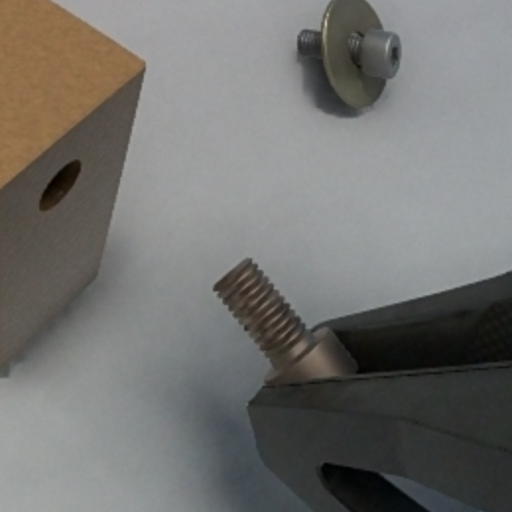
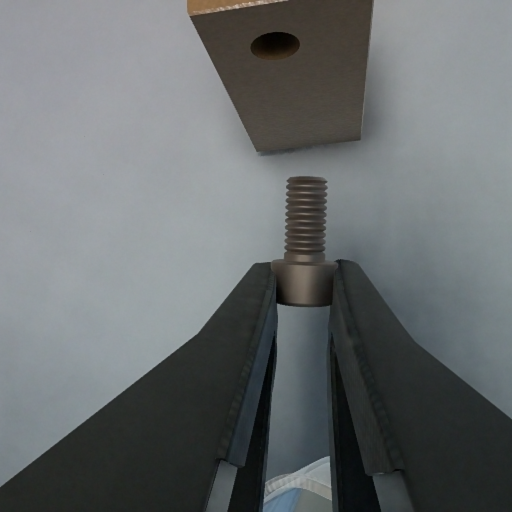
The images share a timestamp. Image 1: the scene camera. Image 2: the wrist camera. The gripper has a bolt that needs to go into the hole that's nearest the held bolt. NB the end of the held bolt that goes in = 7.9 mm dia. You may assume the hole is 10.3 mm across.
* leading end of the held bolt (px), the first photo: (230,271)
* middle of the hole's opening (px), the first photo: (60,185)
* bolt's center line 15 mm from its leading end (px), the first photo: (291,348)
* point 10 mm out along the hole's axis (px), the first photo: (107,222)
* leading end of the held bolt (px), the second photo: (307,177)
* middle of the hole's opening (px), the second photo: (275,46)
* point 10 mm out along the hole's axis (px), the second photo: (277,91)
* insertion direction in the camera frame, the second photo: [-0.05, -0.99, 0.15]
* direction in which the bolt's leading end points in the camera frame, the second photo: [0.02, -1.00, -0.07]
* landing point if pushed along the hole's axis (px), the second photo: (297,33)
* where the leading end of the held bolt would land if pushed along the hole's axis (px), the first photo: (82,155)
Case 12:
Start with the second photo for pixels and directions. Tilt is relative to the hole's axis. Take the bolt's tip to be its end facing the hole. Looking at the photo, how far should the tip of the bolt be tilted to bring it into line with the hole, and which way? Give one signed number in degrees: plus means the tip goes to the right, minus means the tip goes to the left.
-5°
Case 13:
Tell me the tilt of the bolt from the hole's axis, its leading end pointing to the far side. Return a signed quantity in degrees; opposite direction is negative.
-12
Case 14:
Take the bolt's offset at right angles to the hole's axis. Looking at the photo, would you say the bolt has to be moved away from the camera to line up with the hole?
Yes
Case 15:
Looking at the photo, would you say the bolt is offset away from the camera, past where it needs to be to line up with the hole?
No
